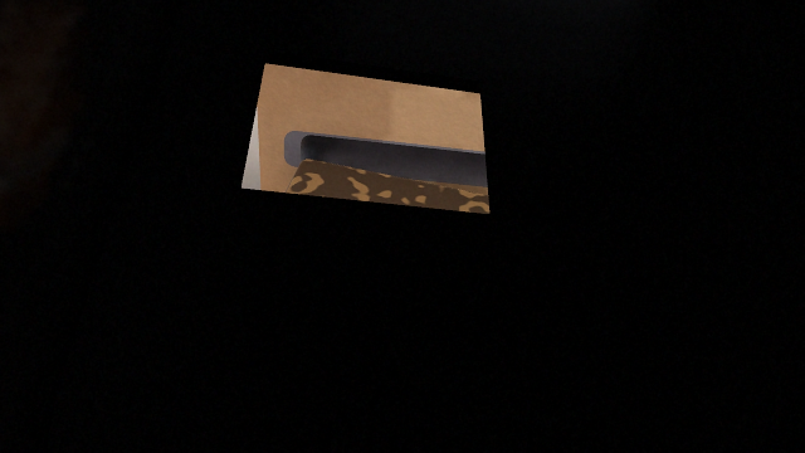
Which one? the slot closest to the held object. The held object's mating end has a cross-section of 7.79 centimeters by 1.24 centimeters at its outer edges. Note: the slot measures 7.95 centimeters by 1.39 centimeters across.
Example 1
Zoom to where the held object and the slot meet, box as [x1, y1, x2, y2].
[180, 0, 610, 430]
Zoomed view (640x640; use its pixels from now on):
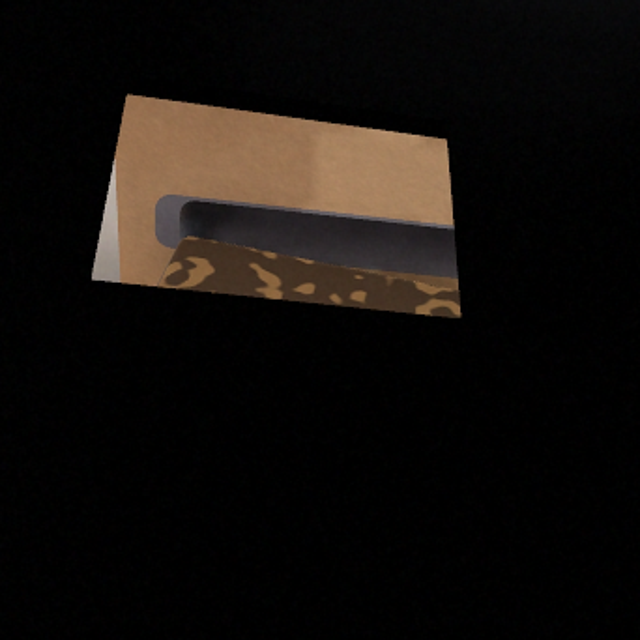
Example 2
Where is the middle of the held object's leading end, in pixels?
(338, 280)
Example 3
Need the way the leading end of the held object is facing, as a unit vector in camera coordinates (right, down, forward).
[0.15, -0.65, 0.75]
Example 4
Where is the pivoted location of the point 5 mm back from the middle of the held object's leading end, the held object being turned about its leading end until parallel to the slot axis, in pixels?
(339, 292)
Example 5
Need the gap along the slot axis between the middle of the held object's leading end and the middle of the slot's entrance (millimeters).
14.6 mm
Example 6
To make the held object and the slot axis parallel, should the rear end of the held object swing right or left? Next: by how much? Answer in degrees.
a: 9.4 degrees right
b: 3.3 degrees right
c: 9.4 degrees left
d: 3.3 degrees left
a
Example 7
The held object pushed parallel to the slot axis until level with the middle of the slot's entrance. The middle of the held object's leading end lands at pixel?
(337, 246)
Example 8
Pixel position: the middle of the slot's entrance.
(337, 239)
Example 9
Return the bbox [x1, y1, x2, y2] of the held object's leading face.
[184, 230, 499, 328]
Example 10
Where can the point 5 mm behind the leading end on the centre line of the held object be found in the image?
(335, 292)
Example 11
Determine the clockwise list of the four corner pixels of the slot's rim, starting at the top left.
(179, 198), (496, 233), (482, 277), (179, 246)
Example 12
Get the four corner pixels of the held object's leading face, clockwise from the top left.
(184, 230), (499, 295), (487, 328), (184, 266)
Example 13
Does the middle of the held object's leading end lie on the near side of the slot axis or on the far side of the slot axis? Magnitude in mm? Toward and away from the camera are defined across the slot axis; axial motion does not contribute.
Far side, 2.0 mm
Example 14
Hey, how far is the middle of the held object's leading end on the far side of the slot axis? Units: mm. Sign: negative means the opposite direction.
2.0
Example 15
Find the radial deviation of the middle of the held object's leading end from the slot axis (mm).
2.0 mm
